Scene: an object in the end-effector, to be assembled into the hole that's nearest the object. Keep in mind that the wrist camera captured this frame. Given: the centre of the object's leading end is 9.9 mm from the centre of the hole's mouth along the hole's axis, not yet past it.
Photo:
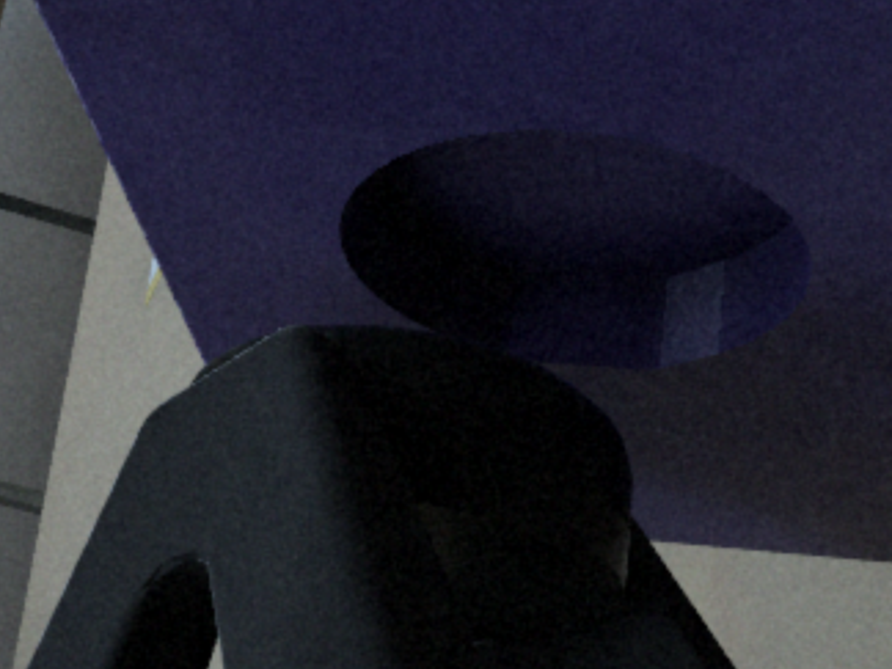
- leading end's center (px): (411, 395)
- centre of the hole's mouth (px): (570, 263)
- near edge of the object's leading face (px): (415, 306)
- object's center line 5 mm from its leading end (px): (400, 466)
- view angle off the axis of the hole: 61 degrees
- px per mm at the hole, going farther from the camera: 7.5
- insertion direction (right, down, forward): [0.15, -0.89, 0.43]
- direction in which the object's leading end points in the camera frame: [0.16, -0.89, 0.42]
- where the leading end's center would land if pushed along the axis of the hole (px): (431, 263)

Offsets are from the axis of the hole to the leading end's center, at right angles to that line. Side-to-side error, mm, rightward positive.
-9 mm

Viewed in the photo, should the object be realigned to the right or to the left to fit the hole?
Right

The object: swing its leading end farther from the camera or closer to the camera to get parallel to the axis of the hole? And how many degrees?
farther, 1 degree

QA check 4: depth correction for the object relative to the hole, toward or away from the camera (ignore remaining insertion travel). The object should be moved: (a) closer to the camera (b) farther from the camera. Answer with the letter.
a
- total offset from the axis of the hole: 10 mm
